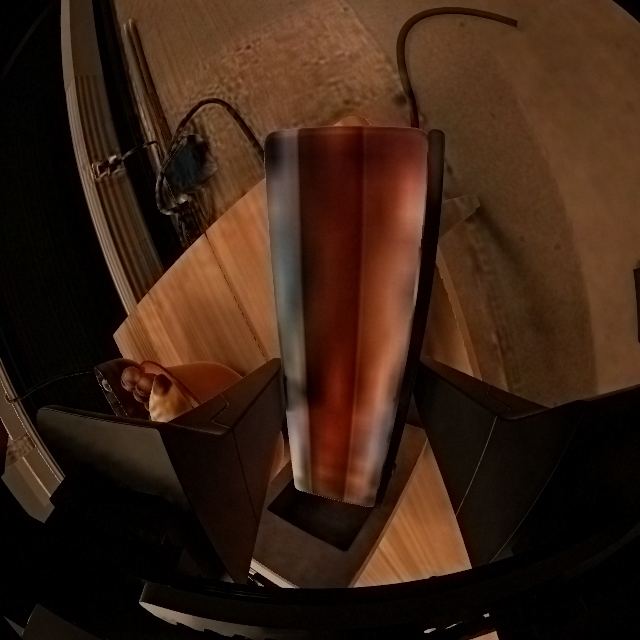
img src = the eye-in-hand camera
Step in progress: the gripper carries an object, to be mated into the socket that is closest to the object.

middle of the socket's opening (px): [335, 487]
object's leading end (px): [351, 458]
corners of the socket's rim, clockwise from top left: [327, 436], [397, 464], [346, 552], [266, 508]
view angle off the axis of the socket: 31°
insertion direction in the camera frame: [0.04, 0.89, 0.46]
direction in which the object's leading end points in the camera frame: [0.01, 0.88, 0.48]
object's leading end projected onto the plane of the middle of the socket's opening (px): [350, 466]
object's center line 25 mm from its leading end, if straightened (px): [353, 424]
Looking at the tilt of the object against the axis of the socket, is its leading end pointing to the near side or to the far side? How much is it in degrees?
far side, 1°
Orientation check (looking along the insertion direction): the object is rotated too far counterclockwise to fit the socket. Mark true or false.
True
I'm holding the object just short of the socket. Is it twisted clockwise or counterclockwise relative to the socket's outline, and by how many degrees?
Counterclockwise, 14 degrees.
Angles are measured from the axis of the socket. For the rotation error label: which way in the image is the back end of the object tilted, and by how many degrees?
Right, 2°
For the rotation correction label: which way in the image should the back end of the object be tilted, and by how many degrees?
Left, 2°
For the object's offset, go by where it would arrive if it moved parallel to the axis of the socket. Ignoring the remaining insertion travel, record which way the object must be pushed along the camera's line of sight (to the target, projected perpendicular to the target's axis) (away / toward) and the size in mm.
Toward, 13.4 mm
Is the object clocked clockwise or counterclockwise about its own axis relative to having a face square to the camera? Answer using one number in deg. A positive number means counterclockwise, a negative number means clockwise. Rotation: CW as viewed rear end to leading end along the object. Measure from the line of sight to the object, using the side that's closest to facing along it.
-9
